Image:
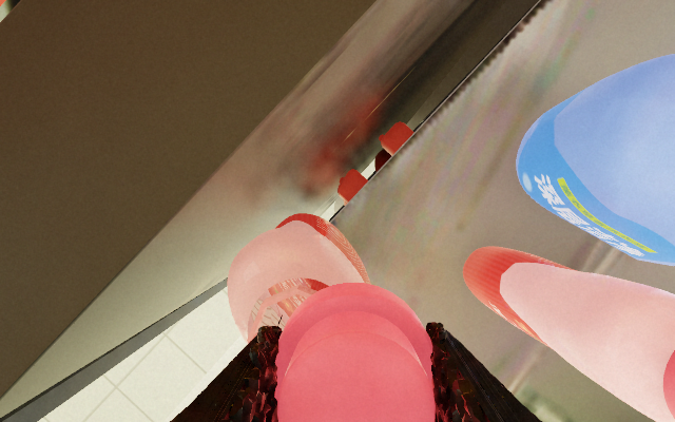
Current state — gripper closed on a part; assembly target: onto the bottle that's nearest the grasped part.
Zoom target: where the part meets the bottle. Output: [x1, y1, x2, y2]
[150, 42, 530, 422]
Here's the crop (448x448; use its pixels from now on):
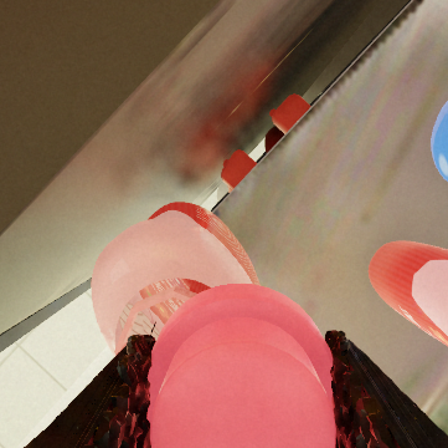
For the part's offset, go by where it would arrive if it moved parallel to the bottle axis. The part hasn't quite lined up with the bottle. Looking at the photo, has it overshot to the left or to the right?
It has overshot to the right.
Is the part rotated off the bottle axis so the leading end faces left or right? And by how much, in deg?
1° right
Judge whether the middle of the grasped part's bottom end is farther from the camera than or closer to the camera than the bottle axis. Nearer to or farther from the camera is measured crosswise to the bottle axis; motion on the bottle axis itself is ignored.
Closer
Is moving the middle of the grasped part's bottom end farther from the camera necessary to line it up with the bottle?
Yes
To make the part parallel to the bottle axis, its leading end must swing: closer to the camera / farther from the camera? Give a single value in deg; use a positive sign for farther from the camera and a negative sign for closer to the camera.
-1
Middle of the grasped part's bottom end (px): (240, 373)
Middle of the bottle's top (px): (174, 351)
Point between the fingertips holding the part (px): (240, 359)
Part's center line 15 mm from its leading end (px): (241, 403)
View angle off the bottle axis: 19°
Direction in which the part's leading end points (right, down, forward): [0.03, 0.01, 1.00]
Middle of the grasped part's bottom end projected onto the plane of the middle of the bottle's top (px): (237, 335)
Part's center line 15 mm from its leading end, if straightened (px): (242, 405)
